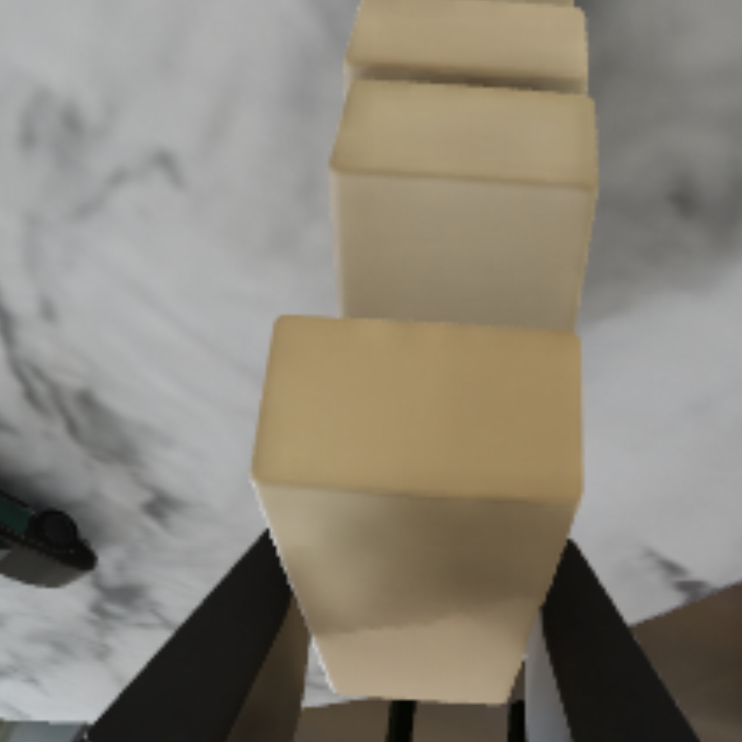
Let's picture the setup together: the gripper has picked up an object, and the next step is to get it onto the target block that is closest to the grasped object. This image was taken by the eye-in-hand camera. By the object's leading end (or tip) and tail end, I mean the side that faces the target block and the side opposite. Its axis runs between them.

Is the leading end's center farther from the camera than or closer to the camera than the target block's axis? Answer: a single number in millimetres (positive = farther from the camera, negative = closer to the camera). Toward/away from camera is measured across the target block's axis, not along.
-2.8
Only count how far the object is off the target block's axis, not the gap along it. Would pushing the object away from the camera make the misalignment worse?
No
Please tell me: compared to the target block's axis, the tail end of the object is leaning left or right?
Right
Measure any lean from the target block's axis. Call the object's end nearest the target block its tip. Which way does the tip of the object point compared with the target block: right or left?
Left
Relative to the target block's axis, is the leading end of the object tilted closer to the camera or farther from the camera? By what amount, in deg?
Closer, 11°
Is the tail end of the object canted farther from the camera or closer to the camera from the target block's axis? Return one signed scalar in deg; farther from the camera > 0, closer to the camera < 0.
11
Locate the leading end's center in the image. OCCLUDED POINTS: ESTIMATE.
(425, 502)
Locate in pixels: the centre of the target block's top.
(450, 424)
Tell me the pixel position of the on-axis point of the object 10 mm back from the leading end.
(419, 592)
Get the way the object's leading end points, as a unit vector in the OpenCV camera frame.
[0.05, -0.84, 0.54]
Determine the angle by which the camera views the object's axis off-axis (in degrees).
68°
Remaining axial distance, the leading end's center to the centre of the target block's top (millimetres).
12.9 mm
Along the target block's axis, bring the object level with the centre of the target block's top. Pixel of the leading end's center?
(435, 407)
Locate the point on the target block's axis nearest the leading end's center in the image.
(442, 518)
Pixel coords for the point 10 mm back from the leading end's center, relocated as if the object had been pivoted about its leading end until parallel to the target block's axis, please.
(417, 584)
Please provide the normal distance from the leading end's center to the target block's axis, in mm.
3.4 mm
